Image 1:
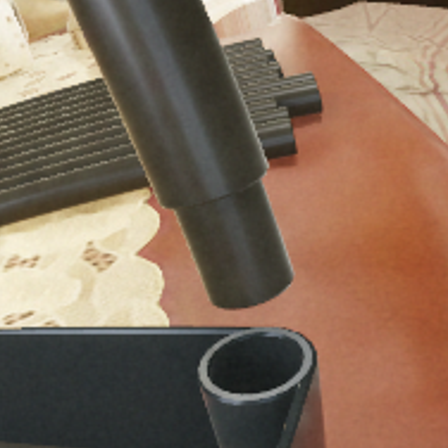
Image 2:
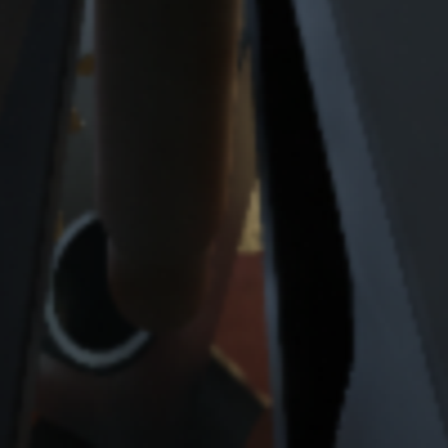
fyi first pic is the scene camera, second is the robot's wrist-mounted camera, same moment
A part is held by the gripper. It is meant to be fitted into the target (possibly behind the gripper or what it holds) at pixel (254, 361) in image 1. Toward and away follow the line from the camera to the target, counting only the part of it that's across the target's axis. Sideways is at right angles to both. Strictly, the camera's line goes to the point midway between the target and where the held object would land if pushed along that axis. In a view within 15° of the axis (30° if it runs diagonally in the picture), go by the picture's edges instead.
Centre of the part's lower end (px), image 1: (252, 289)
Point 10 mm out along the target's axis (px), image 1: (241, 306)
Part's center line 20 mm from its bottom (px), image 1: (207, 167)
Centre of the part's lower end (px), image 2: (159, 271)
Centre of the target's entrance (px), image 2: (105, 281)
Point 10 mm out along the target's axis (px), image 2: (92, 245)
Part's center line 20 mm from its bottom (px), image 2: (162, 173)
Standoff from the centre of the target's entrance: 7.0 mm
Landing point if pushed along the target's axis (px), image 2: (167, 296)
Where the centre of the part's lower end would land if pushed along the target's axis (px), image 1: (261, 326)
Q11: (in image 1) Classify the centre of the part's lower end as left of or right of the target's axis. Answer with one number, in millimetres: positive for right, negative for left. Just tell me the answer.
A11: 2.1
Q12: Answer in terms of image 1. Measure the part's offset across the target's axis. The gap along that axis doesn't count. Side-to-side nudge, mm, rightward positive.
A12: -2.1 mm
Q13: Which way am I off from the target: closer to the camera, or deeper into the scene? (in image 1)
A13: Deeper into the scene.
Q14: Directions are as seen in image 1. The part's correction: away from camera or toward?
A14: Toward the camera.
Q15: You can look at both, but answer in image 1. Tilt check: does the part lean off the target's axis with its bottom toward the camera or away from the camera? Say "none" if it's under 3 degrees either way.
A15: Toward
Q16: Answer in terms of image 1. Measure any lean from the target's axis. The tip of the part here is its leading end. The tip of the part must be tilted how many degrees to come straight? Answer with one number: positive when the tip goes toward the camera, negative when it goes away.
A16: -9.6°
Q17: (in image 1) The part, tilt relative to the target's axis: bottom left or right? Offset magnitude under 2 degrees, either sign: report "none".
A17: Right
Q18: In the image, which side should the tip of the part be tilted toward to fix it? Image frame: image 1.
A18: Left
